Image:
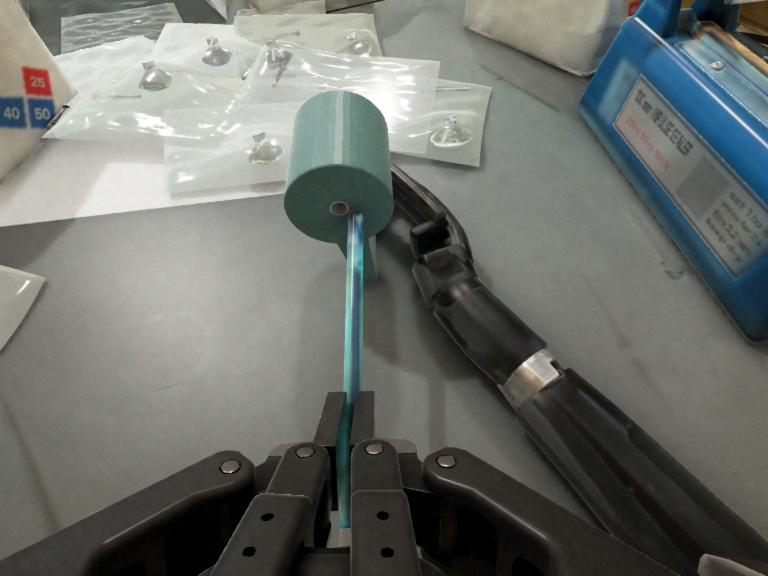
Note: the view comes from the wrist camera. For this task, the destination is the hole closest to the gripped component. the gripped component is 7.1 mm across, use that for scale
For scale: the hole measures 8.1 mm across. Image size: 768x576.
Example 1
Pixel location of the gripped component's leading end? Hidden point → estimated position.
(355, 214)

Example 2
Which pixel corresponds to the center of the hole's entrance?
(339, 208)

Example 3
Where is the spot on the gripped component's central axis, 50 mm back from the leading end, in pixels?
(354, 306)

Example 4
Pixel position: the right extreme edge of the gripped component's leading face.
(362, 214)

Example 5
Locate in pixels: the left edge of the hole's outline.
(330, 208)

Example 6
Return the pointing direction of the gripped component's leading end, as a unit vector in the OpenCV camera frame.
[-0.02, -0.86, 0.51]

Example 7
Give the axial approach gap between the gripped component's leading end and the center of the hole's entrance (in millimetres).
3.1 mm

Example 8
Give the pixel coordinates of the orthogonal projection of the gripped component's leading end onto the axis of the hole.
(339, 213)

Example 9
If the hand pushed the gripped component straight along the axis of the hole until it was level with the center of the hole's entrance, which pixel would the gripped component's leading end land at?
(355, 210)

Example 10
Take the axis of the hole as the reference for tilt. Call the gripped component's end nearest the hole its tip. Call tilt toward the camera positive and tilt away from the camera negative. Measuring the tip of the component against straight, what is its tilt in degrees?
+5°

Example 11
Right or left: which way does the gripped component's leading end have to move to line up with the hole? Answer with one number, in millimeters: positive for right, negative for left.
-7.9

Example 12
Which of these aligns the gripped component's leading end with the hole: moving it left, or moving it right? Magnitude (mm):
Left, 7.9 mm

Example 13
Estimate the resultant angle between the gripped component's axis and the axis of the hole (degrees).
5°
